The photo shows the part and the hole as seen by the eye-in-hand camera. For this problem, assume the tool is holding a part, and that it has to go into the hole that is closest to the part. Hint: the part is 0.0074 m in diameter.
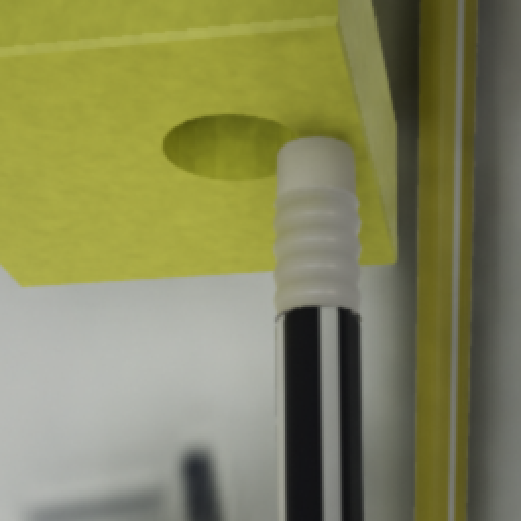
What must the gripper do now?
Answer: Move the part 7.0 mm left. Then push it straight in.
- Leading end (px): (315,148)
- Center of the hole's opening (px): (232,148)
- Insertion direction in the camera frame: [0.00, -0.99, 0.16]
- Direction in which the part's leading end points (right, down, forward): [-0.01, -0.99, 0.15]
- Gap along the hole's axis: 0.3 mm
